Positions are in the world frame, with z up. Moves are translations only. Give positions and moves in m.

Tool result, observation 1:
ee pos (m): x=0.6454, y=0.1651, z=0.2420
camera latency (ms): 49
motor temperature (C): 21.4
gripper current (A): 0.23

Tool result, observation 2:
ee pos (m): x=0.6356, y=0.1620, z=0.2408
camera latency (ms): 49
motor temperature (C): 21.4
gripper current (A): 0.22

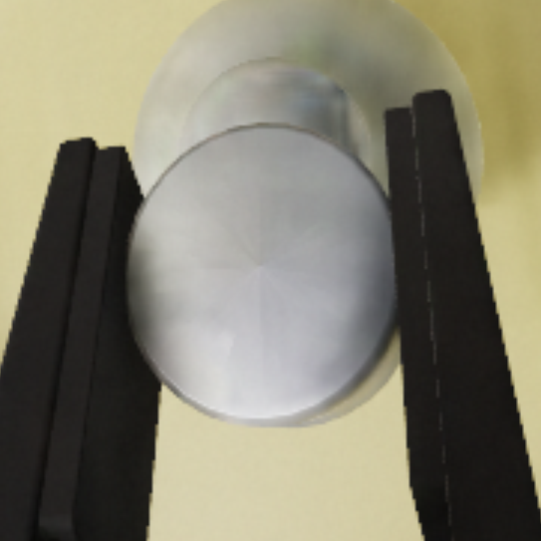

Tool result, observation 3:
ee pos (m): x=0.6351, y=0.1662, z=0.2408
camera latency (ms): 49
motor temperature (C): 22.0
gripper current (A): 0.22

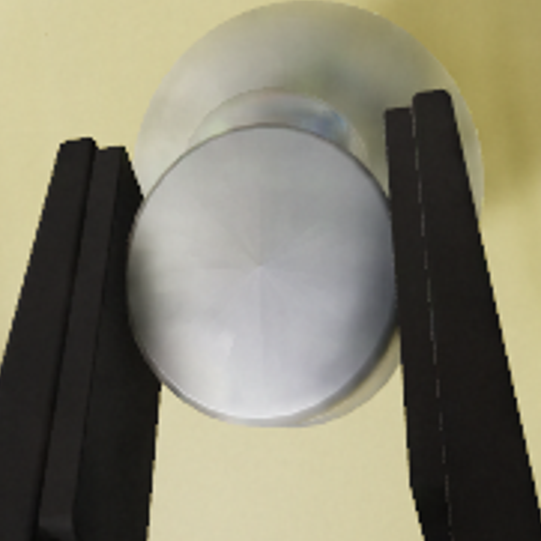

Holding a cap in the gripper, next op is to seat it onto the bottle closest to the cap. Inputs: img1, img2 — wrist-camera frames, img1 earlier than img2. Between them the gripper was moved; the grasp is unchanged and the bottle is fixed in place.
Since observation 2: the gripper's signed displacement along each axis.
x=-0.0005, y=0.0042, z=0.0000
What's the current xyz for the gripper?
x=0.6351, y=0.1662, z=0.2408
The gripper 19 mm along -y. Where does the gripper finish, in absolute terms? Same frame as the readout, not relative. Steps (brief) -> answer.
Now at x=0.6351, y=0.1662, z=0.2408
Move by x=0.0000, y=-0.0190, z=0.0000
x: 0.6351 + 0.0000 = 0.6351
y: 0.1662 - 0.0190 = 0.1472
z: 0.2408 + 0.0000 = 0.2408
So: x=0.6351, y=0.1472, z=0.2408
